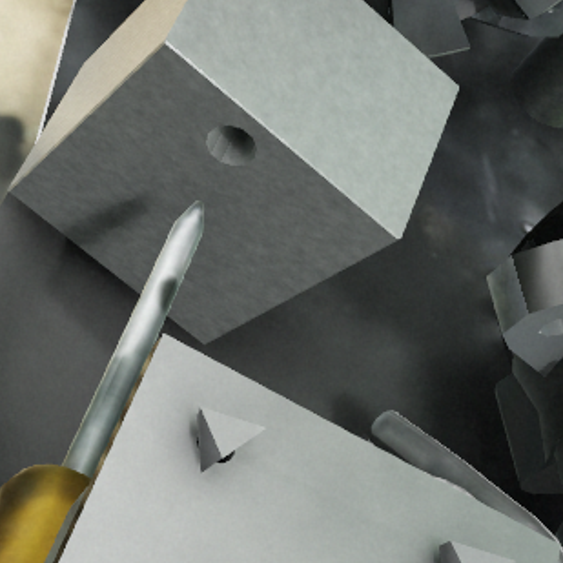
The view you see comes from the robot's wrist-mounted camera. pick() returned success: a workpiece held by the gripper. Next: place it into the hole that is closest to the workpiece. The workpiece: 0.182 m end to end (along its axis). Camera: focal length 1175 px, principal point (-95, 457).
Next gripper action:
Swing the workpiece's back end 9 deg further from the camera, pivoting on its leading end. Move the workpiece 0.0023 m nearer to the camera. Then slide it straight in.
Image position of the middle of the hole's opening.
(231, 145)
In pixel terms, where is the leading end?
(199, 204)
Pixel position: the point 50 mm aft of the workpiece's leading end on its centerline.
(129, 359)
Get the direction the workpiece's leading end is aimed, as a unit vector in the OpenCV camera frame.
[0.41, -0.72, 0.56]
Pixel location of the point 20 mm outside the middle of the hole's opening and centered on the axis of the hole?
(199, 209)
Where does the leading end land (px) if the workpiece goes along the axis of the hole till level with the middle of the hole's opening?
(225, 151)
